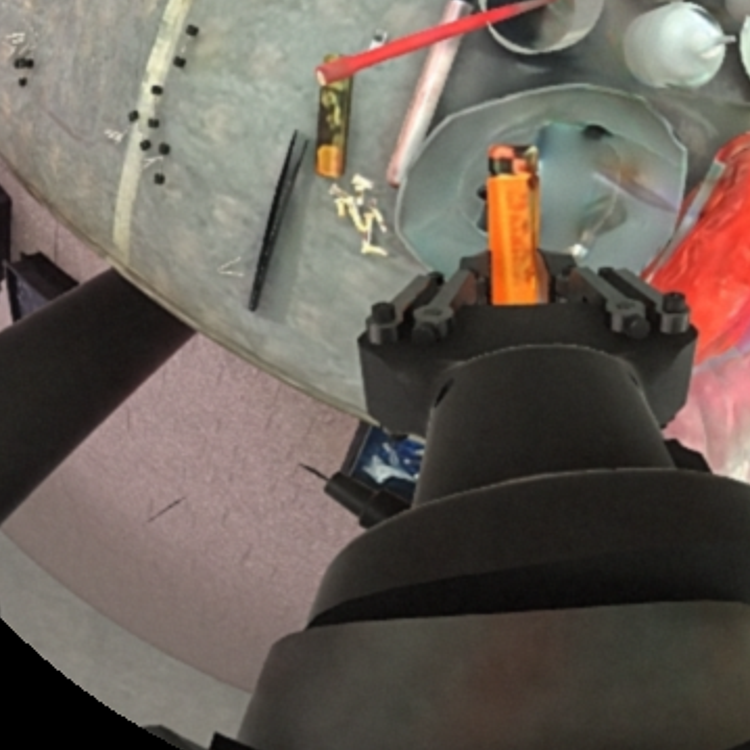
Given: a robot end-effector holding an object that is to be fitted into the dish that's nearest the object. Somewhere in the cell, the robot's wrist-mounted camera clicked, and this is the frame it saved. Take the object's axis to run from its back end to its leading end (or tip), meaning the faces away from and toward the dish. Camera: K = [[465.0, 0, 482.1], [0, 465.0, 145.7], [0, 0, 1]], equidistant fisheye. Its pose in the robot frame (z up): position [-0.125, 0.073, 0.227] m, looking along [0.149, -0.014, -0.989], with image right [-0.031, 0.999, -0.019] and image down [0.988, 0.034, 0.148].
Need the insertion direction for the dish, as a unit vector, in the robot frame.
[0.00, 0.00, -1.00]
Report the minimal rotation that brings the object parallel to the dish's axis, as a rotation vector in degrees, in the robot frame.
[0, 0, 0]
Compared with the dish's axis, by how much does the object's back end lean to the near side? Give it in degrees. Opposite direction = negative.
0
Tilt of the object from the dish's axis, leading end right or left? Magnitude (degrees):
0 degrees
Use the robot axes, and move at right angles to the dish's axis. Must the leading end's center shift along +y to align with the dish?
yes
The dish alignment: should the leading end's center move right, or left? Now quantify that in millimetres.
right, 20 mm
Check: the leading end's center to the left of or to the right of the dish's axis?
left
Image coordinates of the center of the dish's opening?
(545, 201)
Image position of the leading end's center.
(513, 226)
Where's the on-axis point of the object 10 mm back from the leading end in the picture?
(514, 233)
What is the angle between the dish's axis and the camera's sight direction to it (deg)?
17 degrees
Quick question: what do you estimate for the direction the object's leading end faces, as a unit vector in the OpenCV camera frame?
[0.03, -0.15, 0.99]
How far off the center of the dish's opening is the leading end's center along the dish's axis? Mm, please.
Unclear from this far: about 11 to 38 mm. A closer look would settle it.
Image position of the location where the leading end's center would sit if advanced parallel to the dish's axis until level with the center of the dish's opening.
(510, 209)
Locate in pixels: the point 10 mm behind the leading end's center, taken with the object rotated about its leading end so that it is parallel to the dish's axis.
(514, 232)
